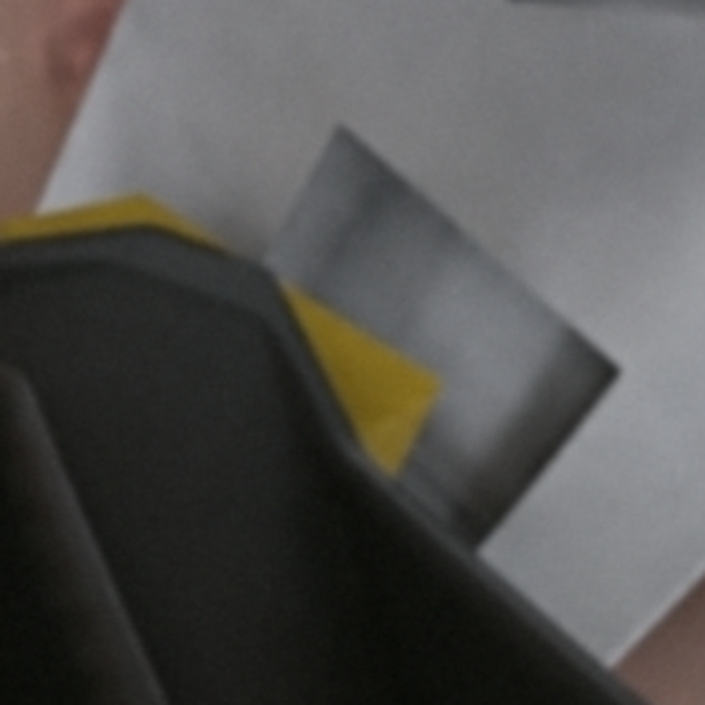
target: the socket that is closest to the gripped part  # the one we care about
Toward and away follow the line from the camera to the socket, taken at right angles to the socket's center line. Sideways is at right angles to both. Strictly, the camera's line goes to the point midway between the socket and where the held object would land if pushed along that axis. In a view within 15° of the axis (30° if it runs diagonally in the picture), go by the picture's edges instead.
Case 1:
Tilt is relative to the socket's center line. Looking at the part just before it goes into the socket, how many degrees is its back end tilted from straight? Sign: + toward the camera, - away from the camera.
+11°

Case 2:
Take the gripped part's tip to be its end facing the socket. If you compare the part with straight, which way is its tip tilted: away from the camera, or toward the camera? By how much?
Away from the camera, 11 degrees

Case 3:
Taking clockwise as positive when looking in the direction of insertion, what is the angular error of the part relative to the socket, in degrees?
-10°

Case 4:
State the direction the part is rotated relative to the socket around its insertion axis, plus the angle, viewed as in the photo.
counterclockwise, 10°

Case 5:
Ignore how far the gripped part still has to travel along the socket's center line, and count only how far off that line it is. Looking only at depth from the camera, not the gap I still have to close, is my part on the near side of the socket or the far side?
It's on the far side.

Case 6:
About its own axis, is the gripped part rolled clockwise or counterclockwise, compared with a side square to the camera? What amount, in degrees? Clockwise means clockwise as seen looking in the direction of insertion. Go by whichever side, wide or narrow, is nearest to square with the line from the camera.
Counterclockwise, 33°

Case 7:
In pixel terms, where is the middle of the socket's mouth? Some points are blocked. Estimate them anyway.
[387, 376]

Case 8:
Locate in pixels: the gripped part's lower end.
[216, 433]

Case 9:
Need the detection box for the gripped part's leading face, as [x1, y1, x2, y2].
[31, 190, 444, 665]

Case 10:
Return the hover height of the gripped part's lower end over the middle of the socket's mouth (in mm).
13.4 mm

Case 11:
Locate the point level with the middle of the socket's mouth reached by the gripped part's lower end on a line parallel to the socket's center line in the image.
[312, 387]
